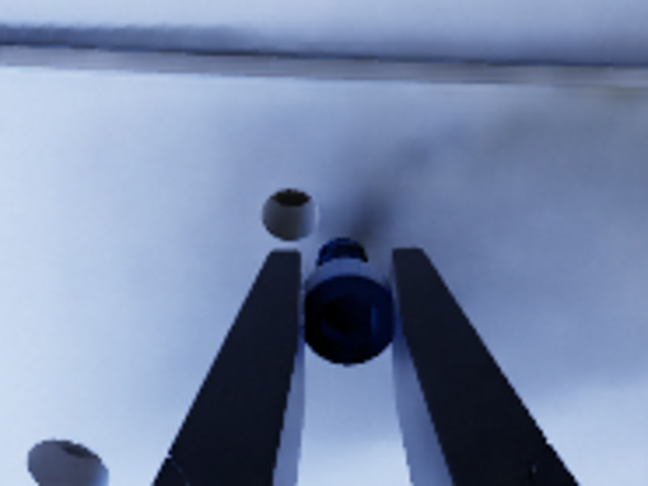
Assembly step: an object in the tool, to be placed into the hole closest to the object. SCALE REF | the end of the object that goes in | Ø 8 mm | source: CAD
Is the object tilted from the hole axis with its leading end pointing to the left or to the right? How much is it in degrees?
Right, 0.6°
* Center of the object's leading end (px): (341, 260)
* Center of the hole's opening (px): (290, 215)
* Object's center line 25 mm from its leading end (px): (347, 312)
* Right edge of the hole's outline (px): (319, 215)
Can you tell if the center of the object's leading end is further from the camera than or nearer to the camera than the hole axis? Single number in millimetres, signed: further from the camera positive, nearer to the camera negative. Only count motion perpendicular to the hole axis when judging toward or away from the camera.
7
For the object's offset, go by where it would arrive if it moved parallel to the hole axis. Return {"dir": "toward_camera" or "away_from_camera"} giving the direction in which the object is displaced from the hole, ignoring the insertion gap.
{"dir": "away_from_camera"}
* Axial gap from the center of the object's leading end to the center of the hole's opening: 3 mm
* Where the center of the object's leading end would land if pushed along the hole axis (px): (340, 251)
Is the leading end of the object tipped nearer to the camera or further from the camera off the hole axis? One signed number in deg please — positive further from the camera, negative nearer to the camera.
11.6
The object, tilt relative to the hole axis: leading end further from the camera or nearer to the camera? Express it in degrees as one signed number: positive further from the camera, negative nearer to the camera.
11.6
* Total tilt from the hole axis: 11.6°
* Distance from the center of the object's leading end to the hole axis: 10 mm
